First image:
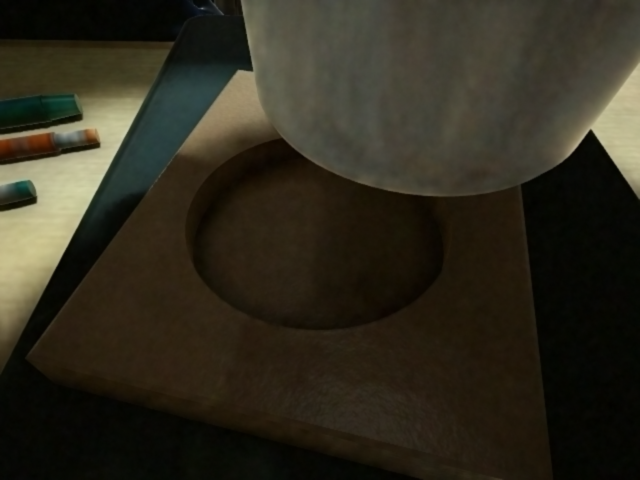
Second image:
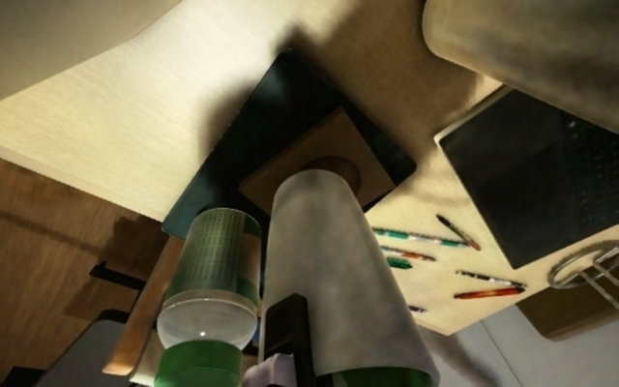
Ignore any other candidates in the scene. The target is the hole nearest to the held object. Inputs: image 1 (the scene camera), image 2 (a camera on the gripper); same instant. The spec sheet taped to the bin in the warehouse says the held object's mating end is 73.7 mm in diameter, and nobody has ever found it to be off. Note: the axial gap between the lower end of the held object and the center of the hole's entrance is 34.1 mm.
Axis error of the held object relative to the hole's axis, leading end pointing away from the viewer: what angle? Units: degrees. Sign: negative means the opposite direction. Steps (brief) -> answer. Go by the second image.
Leading end at [312, 200]
50 mm back along its center line: [320, 240]
If it were straight, that would be at [320, 240]
The difference has a component of 0.7 px toward the viewer
At about 0.86 px/mm, that's 0.7 / 0.86 = 0.8 mm
Its tail end leans asin(0.8 / 50) = 1° that way, so its leading end points away from the viewer
Final answer: 1
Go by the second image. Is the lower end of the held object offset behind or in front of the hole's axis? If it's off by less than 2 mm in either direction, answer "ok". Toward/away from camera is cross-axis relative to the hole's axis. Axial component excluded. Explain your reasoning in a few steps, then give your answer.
The second image: leading end at [312, 200], hole at [327, 186]
The first image: leading end at [412, 96], hole at [318, 212]
Let g be the gap along the axis, d the offset away from the second image's camera, and s the offset to the right in the second image
s ≈ -17.3 mm
In the second image it looks 8.8 mm out along the axis: 0.61 g + 0.79 d + 0.04 s = 8.8
In the first image it looks 21.8 mm across the axis (right is positive): -0.79 d - 0.61 s = 21.8
Solving: g = 34.0 mm, d = -14.2 mm
Final answer: In front
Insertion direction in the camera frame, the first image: [-0.01, 0.65, 0.76]
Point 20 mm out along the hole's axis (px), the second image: [330, 198]
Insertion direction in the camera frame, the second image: [-0.11, -0.61, 0.79]
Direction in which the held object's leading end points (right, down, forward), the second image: [-0.10, -0.60, 0.80]
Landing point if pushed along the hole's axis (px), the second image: [308, 179]
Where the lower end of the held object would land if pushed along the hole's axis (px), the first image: [392, 201]
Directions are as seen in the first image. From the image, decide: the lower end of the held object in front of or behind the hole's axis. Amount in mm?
Behind, 7.6 mm
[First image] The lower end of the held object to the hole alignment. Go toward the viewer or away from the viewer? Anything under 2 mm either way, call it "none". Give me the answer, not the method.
Toward
